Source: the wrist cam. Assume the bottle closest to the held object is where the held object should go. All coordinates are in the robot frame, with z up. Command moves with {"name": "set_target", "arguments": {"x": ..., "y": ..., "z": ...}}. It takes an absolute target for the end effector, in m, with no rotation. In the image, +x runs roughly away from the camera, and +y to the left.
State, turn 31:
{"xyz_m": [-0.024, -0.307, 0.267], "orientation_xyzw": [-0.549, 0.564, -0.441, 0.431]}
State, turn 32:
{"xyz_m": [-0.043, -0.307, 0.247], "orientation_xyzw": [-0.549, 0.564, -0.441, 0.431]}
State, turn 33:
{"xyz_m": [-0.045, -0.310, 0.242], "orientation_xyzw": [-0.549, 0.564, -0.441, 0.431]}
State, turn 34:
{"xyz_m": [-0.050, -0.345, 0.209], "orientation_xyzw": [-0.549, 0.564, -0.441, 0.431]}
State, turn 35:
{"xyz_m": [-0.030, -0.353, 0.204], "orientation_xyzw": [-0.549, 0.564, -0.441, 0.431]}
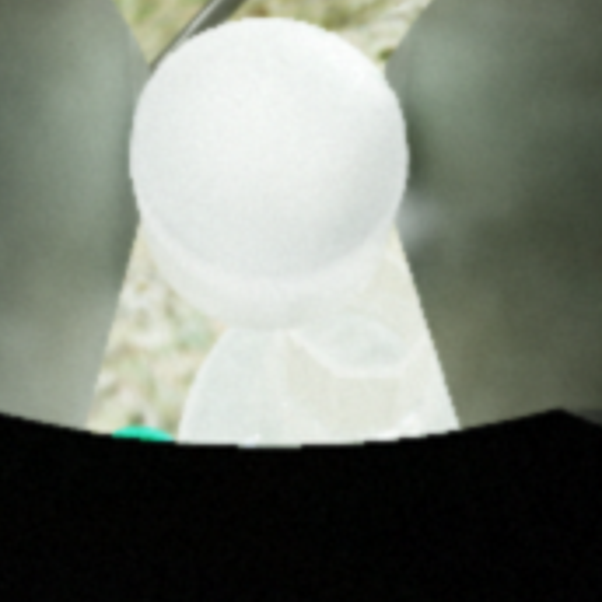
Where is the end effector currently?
[-0.030, -0.353, 0.204]
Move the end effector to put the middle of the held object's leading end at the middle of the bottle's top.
{"name": "set_target", "arguments": {"x": -0.020, "y": -0.368, "z": 0.167}}
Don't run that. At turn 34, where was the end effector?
[-0.050, -0.345, 0.209]
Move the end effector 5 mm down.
{"name": "set_target", "arguments": {"x": -0.030, "y": -0.353, "z": 0.199}}
